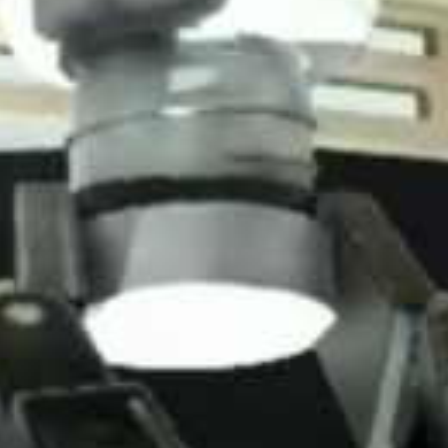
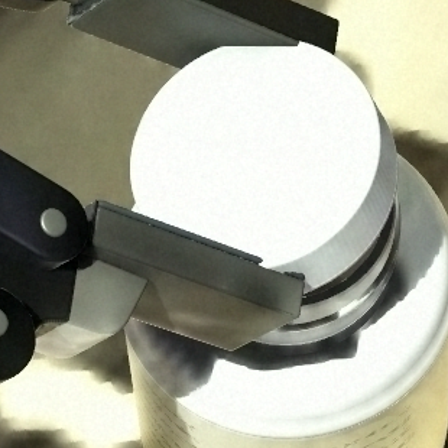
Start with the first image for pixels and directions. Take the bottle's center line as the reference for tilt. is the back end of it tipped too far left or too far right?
right
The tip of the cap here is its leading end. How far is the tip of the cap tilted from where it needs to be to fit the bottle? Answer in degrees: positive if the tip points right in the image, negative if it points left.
-2°
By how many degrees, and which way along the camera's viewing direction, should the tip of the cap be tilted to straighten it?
13° toward the camera
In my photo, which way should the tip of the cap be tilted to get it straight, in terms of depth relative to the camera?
Toward the camera
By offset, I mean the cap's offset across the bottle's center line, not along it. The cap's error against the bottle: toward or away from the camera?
Toward
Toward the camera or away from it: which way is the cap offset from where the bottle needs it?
Toward
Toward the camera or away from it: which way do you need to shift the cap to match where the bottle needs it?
Away
